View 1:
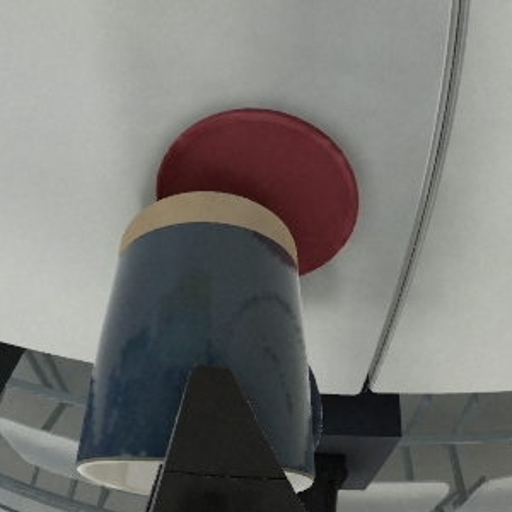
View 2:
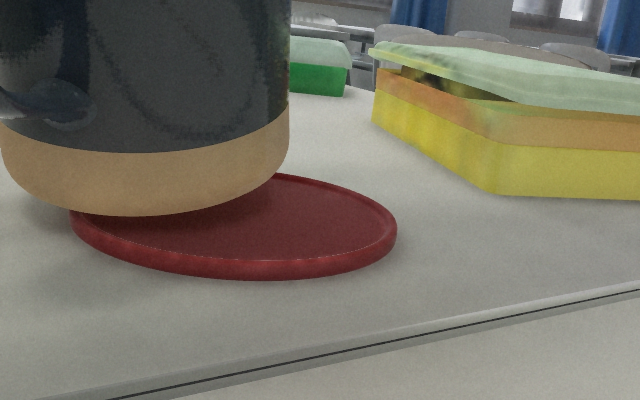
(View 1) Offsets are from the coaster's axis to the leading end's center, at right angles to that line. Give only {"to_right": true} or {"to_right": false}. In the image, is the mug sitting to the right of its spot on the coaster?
{"to_right": false}
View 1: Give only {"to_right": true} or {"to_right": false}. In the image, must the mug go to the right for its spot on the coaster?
{"to_right": true}
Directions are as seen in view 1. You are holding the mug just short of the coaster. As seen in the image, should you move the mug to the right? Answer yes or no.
Yes
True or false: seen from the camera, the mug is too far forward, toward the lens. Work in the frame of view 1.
False
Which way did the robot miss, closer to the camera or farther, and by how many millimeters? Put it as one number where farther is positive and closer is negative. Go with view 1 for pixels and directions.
+22.2 mm
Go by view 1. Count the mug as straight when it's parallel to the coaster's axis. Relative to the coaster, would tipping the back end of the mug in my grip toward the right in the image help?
No
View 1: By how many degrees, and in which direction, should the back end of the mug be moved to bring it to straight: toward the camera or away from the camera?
7°, toward the camera
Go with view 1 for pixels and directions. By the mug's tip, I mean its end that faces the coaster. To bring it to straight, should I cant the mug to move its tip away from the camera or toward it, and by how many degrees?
Tip away from the camera, 7°
